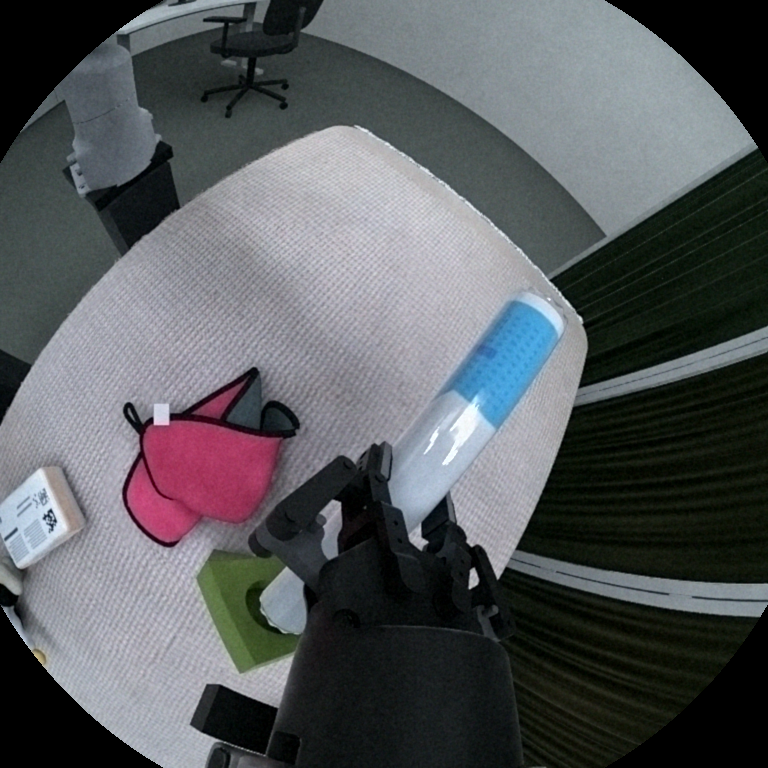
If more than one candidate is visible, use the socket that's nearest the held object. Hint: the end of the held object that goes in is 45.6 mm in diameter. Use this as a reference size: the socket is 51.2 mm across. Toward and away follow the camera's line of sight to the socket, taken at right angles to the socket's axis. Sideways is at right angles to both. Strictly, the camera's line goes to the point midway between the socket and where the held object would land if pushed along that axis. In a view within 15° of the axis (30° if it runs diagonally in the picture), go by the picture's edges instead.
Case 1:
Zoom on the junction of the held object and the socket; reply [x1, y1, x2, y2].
[210, 430, 460, 680]
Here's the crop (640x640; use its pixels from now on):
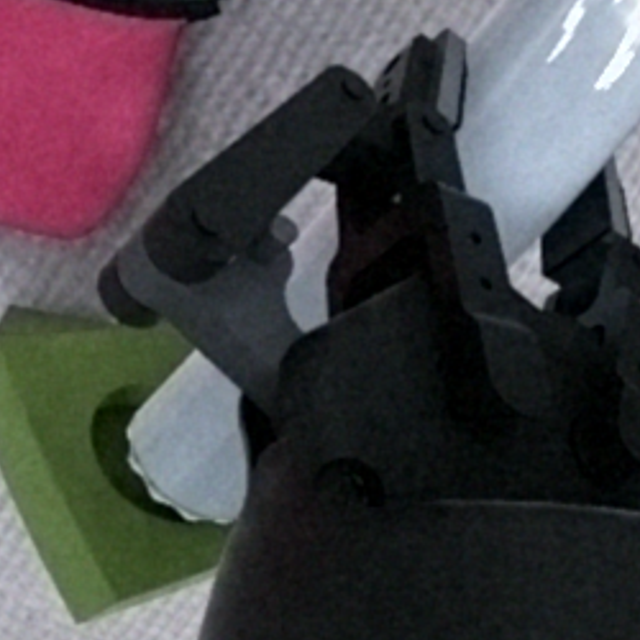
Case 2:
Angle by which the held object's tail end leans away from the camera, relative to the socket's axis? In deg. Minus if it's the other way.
8
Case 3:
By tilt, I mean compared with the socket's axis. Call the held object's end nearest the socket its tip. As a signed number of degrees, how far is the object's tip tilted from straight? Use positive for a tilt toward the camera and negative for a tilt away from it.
+8°
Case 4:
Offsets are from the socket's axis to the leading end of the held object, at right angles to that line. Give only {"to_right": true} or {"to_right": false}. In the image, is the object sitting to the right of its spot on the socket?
{"to_right": true}
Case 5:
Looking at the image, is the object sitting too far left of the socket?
No
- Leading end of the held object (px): (189, 464)
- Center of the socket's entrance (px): (166, 451)
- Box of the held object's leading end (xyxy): [126, 408, 250, 523]
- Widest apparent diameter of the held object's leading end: 144 px
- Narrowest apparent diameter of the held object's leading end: 91 px
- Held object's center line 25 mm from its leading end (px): (231, 425)
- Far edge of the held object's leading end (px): (222, 435)
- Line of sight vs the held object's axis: 46°
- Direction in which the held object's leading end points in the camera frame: [-0.63, 0.78, -0.01]
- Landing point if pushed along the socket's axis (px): (182, 470)
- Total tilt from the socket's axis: 8°
